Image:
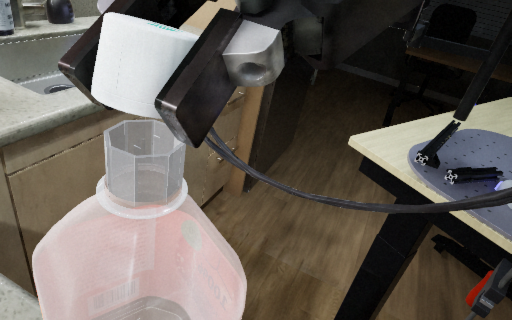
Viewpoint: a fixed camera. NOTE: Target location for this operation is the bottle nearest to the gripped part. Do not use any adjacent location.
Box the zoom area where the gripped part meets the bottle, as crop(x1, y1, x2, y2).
crop(60, 10, 300, 250)
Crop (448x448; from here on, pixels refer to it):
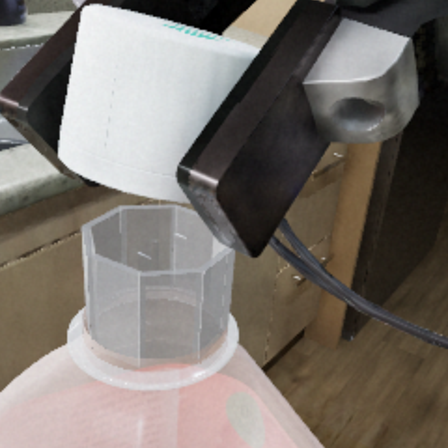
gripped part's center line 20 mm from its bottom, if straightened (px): (165, 53)
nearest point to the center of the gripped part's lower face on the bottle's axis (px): (160, 172)
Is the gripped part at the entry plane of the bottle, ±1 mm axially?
no
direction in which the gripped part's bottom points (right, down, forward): [-0.27, 0.90, 0.35]
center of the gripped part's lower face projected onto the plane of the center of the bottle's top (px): (161, 236)
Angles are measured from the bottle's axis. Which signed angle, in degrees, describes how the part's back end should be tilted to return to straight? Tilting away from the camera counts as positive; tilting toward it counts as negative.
-9.0°
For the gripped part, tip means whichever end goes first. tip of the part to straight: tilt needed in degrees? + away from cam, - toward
+9.0°
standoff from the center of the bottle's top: 12.8 mm
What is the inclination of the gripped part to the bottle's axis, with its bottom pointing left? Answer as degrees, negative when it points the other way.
7.3
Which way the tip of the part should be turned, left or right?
It should be turned to the right.
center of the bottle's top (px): (159, 236)
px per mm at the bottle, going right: 5.8
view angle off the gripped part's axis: 74.8 degrees
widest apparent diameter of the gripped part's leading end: 201 px
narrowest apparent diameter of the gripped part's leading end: 51 px
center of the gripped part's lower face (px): (162, 172)
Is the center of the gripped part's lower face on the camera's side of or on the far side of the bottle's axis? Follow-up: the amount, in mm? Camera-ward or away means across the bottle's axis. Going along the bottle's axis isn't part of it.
far side, 0.1 mm
